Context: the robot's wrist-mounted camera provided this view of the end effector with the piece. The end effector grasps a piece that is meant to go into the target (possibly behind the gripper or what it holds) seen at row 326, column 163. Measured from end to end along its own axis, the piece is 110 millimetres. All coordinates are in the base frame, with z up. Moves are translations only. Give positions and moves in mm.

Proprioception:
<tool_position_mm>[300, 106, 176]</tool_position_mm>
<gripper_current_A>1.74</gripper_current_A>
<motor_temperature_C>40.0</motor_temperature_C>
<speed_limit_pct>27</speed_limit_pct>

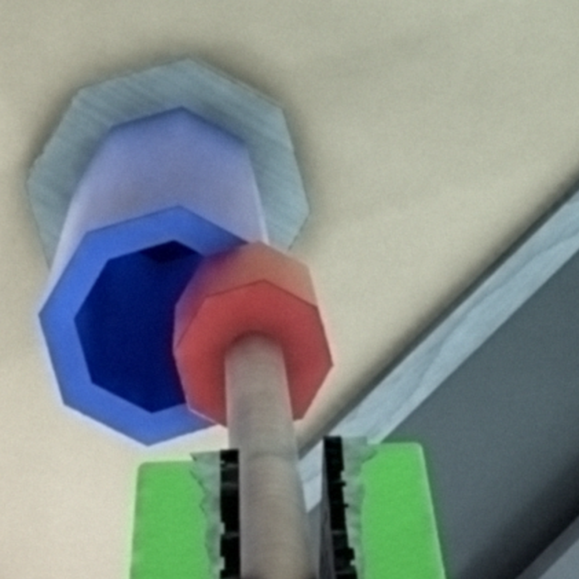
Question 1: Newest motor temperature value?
40.0 C

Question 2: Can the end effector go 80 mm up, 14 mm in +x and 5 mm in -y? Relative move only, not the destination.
[14, -5, 80]
